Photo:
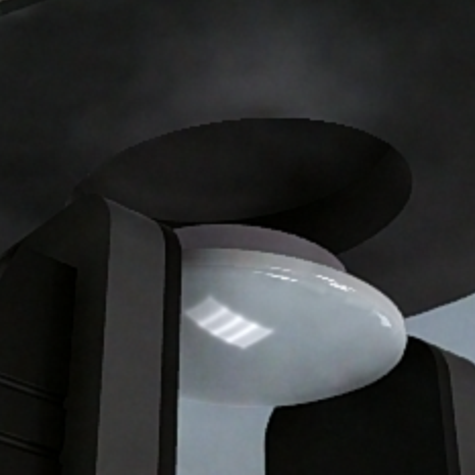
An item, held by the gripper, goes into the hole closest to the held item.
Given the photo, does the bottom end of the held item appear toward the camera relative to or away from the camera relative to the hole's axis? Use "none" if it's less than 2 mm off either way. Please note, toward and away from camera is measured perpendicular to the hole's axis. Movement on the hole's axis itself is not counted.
Away
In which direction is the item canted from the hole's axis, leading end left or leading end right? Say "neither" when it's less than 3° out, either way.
Right
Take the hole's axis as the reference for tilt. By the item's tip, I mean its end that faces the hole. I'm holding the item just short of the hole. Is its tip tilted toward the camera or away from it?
Away from the camera.
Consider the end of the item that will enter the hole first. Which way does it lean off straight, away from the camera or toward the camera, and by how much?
Away from the camera, 2°
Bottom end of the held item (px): [237, 274]
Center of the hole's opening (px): [237, 208]
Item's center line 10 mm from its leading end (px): [228, 381]
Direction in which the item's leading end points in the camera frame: [0.10, -0.90, 0.43]
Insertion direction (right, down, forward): [-0.09, -0.90, 0.42]
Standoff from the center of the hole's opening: 4.7 mm
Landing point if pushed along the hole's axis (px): [231, 227]
